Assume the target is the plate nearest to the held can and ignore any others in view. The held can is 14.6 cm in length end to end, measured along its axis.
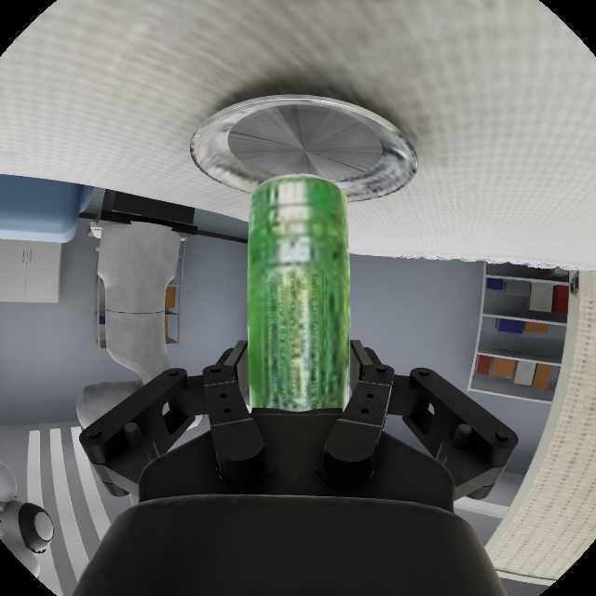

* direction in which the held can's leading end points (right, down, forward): [-0.01, -1.00, 0.03]
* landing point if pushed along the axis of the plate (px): (300, 169)
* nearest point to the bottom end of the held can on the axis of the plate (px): (300, 191)
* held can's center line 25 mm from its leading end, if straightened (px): (294, 232)
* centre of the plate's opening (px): (302, 169)
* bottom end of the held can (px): (298, 192)
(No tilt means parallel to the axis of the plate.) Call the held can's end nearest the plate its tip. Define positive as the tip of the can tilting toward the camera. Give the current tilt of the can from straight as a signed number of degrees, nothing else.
-5
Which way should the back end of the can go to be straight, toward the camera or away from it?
Away from the camera, by 5°.
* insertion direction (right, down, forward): [0.08, -1.00, -0.05]
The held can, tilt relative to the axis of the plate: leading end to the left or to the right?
left
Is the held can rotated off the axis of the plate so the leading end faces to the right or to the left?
left
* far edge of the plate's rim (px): (299, 201)
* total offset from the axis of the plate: 1.8 mm
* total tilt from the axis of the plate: 7°
